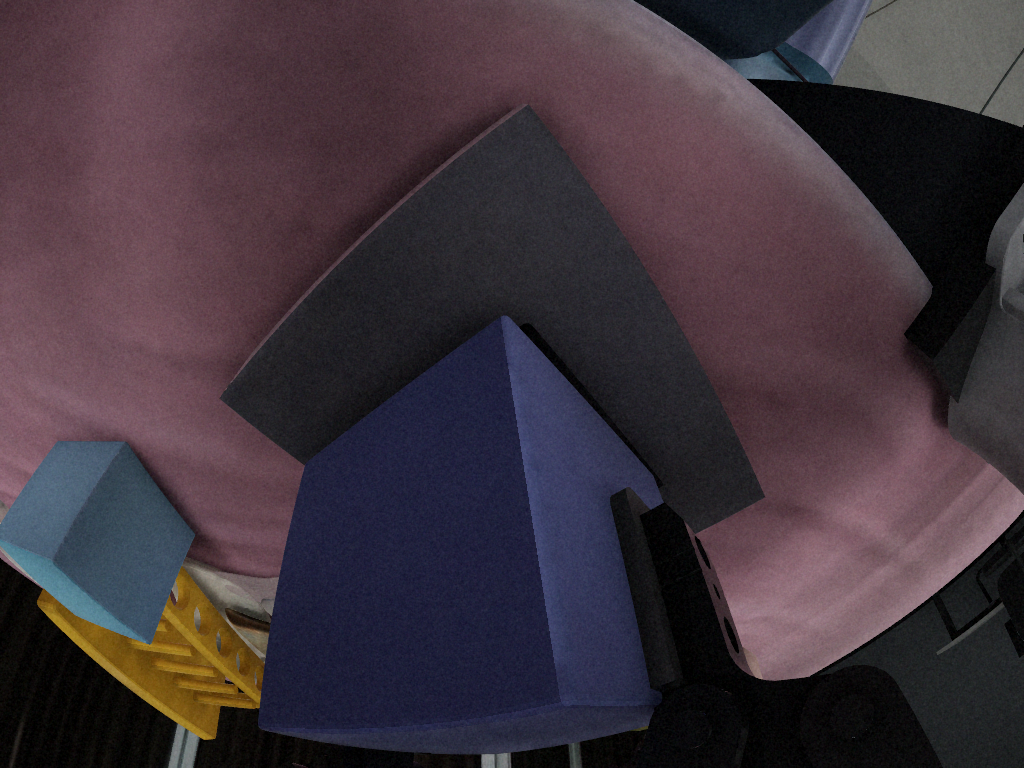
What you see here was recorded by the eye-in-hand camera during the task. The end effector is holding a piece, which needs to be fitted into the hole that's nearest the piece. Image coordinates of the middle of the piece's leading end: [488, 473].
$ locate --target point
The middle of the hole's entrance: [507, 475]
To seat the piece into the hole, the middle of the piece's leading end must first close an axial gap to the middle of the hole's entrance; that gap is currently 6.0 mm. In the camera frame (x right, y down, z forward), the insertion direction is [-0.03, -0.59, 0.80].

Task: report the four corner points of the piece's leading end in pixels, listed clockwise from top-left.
[304, 462], [505, 310], [653, 474], [479, 559]
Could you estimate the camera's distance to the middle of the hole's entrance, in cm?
12.7 cm
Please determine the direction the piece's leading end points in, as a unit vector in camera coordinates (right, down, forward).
[-0.10, -0.64, 0.76]
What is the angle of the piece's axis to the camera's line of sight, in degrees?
51°
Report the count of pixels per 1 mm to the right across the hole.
3.5
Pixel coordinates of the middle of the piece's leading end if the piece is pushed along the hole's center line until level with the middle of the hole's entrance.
[488, 456]
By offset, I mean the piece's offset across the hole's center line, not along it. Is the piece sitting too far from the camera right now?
No
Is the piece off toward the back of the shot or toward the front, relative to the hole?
Toward the front
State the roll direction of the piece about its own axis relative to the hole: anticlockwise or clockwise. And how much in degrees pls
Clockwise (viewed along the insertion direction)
0°
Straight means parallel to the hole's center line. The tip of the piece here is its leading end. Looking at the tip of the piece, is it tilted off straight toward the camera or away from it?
Toward
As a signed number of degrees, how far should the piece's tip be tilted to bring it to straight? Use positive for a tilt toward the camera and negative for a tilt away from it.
-3°
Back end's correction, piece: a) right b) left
b
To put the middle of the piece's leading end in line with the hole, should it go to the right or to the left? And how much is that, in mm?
Right, 5.3 mm
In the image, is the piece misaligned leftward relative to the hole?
Yes
